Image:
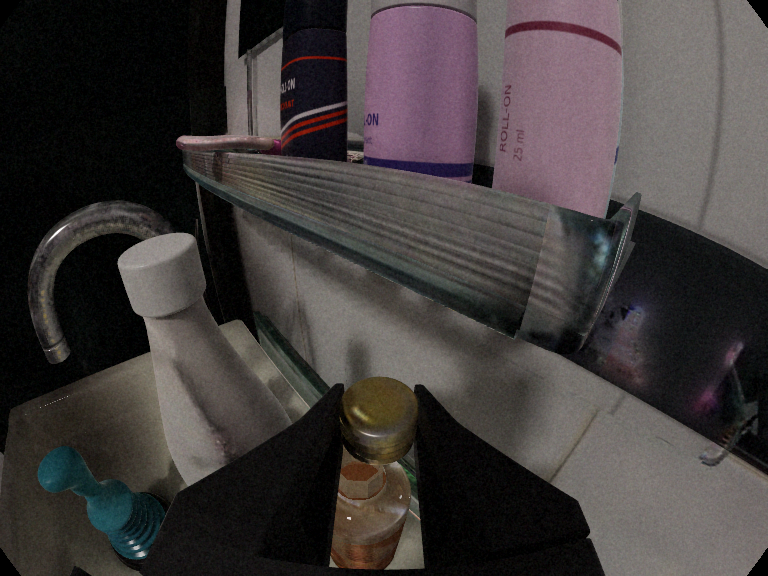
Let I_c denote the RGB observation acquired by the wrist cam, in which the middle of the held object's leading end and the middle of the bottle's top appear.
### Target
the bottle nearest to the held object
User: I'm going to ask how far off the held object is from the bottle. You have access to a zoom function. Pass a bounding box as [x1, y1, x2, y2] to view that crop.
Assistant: [300, 370, 460, 530]
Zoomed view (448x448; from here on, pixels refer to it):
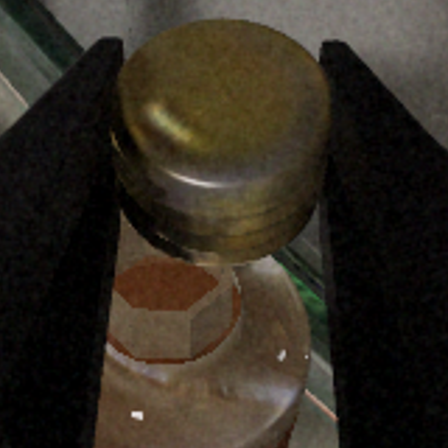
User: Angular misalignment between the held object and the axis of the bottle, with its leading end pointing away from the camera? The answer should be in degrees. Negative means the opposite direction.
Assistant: 5
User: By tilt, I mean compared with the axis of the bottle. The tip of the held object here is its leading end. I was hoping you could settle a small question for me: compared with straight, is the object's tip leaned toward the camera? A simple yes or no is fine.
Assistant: No
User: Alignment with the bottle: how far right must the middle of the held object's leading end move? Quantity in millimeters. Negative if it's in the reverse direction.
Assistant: -7.7
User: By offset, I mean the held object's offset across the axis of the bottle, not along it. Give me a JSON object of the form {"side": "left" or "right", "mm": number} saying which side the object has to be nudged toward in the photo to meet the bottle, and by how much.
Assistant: {"side": "left", "mm": 7.7}
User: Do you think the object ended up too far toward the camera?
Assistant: No
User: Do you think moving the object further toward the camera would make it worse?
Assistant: No
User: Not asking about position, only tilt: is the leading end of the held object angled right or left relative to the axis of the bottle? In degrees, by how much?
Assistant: 0°
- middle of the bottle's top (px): (161, 258)
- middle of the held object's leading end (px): (217, 175)
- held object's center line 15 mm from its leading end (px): (220, 110)
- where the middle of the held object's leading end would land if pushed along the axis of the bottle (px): (216, 243)
